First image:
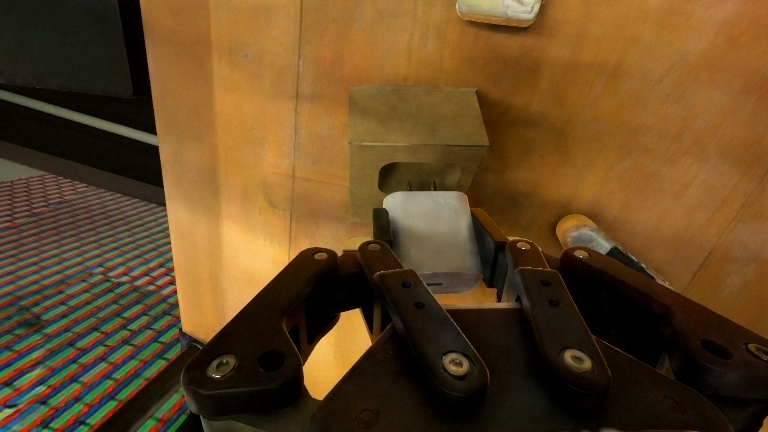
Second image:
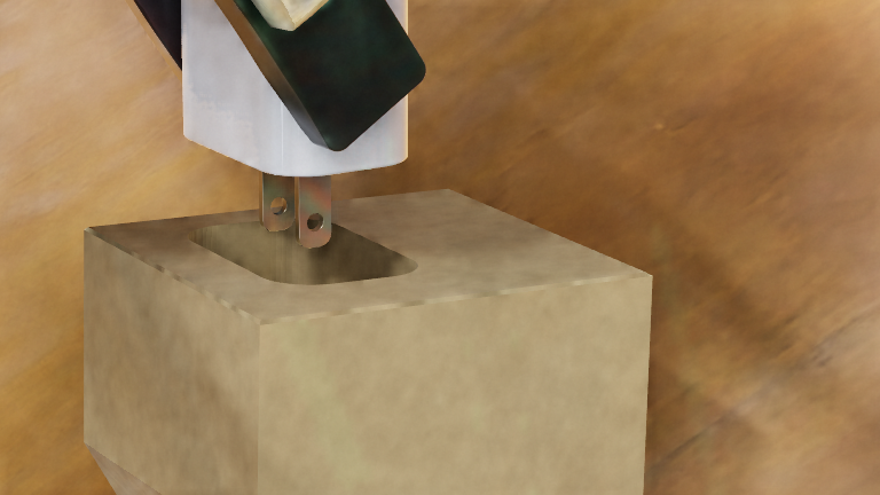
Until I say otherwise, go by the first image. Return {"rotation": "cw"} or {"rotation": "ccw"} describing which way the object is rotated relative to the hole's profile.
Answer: {"rotation": "ccw"}
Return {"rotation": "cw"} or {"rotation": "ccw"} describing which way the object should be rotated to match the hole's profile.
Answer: {"rotation": "cw"}
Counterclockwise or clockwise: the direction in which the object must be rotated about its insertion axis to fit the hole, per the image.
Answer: clockwise
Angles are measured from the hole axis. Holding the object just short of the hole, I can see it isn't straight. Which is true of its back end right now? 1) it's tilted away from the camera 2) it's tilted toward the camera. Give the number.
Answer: 2
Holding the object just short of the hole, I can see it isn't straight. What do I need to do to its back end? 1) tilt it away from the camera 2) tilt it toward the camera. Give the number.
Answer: 1
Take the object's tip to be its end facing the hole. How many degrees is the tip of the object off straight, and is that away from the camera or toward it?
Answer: 2°, away from the camera
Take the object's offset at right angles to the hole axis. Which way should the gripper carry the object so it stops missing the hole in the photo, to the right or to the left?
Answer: It should carry it to the left.
